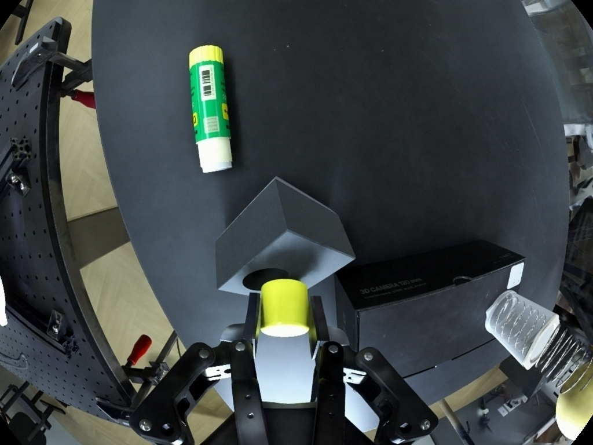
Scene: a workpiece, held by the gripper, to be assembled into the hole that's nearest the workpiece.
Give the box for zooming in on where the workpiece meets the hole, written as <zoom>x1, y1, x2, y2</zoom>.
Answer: <zoom>200, 230, 340, 370</zoom>
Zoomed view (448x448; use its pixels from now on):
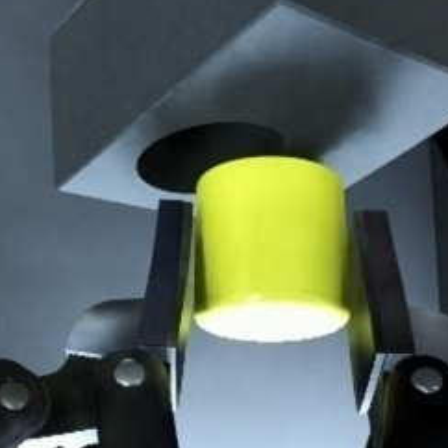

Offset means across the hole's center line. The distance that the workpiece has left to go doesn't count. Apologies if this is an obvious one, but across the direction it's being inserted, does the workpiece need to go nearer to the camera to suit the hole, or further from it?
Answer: nearer

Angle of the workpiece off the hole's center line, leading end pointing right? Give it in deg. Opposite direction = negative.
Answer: 10.4
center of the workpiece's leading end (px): x=270, y=189
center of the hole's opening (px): x=212, y=160
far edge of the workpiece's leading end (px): x=273, y=217
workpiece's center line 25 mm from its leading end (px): x=271, y=302
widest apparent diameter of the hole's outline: 153 px
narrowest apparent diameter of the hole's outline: 69 px
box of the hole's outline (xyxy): [136, 122, 287, 193]
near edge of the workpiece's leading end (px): x=266, y=155
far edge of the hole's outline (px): x=220, y=191
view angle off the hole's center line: 63.2°
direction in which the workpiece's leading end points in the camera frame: [-0.03, -0.76, 0.65]
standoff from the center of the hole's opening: 7.0 mm
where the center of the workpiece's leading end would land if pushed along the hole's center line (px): x=264, y=160
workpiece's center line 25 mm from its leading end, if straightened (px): x=295, y=300
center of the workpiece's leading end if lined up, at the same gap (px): x=217, y=190
